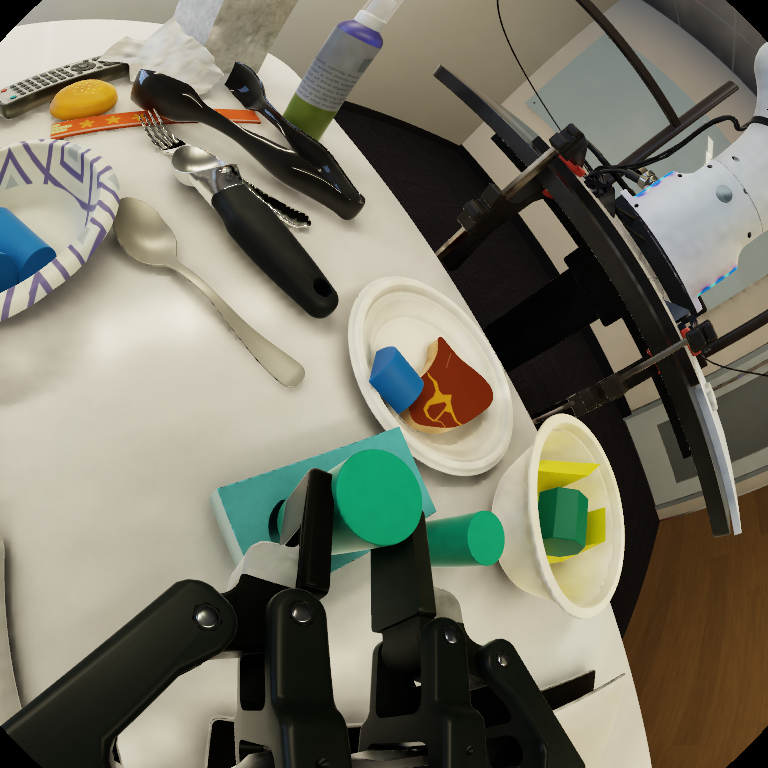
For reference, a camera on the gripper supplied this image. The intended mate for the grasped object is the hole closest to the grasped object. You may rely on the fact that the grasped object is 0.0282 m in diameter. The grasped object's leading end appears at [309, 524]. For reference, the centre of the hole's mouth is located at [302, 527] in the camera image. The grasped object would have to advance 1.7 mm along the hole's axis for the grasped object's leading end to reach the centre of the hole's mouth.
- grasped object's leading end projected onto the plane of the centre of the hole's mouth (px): [308, 524]
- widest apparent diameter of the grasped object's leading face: 67 px
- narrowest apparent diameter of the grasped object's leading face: 61 px
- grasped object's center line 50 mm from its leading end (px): [368, 501]
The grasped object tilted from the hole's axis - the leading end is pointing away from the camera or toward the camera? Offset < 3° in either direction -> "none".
none
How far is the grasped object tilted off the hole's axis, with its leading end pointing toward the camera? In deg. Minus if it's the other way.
-0.3
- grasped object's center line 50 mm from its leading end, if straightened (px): [371, 513]
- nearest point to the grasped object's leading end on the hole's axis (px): [303, 527]
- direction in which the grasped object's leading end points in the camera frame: [-0.52, 0.46, 0.71]
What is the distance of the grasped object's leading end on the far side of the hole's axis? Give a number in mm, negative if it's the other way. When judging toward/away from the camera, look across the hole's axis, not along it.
3
